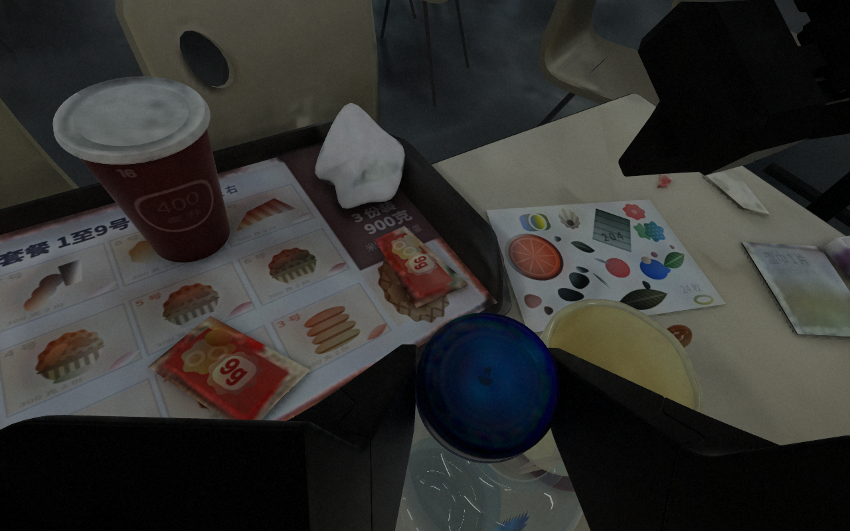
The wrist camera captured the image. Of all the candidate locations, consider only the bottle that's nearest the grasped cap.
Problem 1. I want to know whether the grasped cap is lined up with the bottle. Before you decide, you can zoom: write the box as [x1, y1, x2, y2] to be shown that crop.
[320, 131, 720, 531]
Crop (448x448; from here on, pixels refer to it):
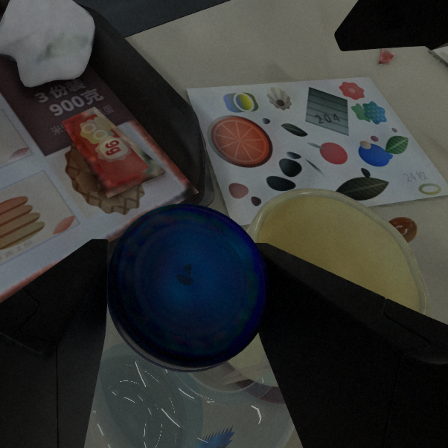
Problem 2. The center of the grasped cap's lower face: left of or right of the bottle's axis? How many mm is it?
Left, 19 mm
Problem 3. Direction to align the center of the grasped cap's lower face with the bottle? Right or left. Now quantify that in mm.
Right, 19 mm
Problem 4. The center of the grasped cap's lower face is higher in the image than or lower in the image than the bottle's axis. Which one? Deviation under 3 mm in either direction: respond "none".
none
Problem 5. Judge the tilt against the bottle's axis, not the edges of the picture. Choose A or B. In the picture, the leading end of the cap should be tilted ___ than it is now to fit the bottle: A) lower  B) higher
A
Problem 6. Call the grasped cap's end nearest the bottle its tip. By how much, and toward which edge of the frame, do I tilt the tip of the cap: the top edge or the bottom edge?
10° toward the bottom edge
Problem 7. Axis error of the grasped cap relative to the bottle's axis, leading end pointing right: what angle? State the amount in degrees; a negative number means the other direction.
7
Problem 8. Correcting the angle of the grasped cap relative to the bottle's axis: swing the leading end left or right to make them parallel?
Left
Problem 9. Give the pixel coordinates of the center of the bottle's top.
(239, 316)
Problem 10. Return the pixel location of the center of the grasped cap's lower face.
(179, 292)
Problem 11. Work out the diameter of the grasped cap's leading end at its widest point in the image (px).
152 px
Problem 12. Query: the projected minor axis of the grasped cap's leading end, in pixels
142 px
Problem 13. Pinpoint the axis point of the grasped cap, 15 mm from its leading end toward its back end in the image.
(189, 277)
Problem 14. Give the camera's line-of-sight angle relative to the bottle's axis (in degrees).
27 degrees
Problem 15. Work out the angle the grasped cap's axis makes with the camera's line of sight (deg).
13 degrees
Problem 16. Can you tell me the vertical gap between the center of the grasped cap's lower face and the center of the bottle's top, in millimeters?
14 mm
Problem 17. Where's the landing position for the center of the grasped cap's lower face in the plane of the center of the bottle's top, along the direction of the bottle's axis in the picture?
(165, 312)
